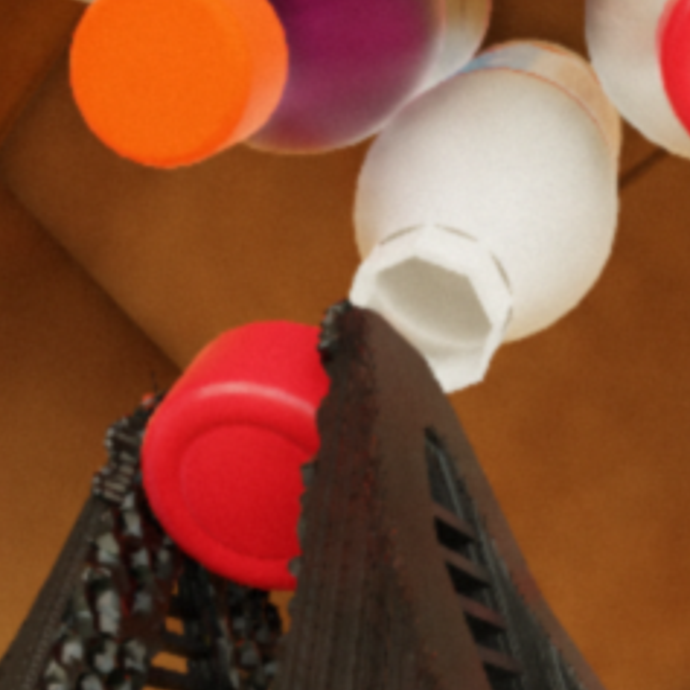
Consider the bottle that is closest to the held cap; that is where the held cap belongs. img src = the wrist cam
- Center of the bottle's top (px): (420, 325)
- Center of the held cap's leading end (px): (291, 430)
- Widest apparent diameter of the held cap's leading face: 240 px
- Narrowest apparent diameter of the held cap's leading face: 195 px
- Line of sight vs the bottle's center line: 25°
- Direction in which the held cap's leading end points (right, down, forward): [0.28, -0.49, 0.83]
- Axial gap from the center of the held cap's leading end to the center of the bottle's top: 30.1 mm
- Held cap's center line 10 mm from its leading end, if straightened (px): (262, 472)
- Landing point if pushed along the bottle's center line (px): (358, 336)
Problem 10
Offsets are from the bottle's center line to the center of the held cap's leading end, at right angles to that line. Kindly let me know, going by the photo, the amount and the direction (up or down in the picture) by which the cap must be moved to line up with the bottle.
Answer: Up, 2.9 mm
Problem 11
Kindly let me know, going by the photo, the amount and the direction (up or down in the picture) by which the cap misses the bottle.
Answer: Down, 2.9 mm
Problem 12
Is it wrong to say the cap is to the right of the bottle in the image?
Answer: Yes
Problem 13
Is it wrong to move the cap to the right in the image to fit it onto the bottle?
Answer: No
